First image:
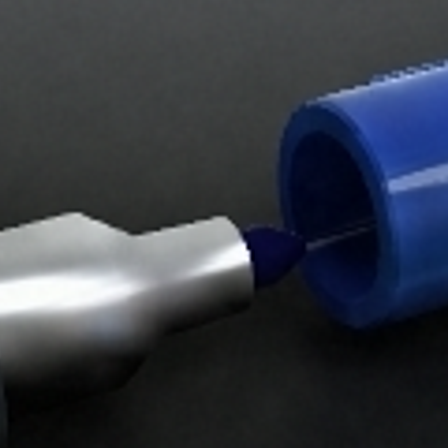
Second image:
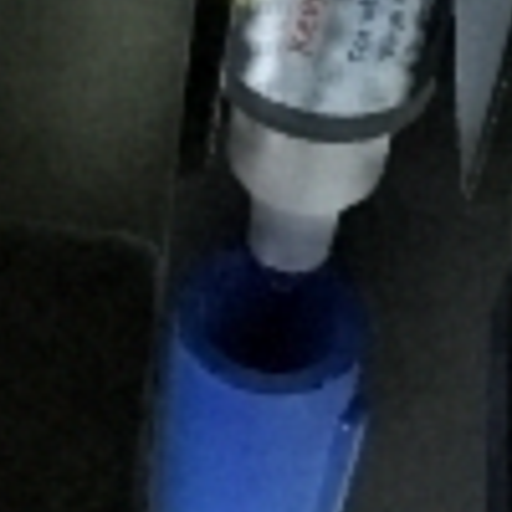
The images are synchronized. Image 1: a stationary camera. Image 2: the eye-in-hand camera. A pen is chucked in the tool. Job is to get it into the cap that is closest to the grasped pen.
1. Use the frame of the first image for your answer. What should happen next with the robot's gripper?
It's lined up and straight, so push it straight in.
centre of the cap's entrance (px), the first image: (332, 218)
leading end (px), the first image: (305, 244)
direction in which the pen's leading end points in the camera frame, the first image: [0.90, -0.29, 0.32]
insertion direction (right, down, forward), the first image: [0.90, -0.30, 0.32]
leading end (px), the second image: (280, 286)
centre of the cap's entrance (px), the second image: (271, 315)
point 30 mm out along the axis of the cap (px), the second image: (312, 72)
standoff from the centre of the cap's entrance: 2.0 mm
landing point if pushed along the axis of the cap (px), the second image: (278, 299)
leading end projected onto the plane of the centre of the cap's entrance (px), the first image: (327, 238)
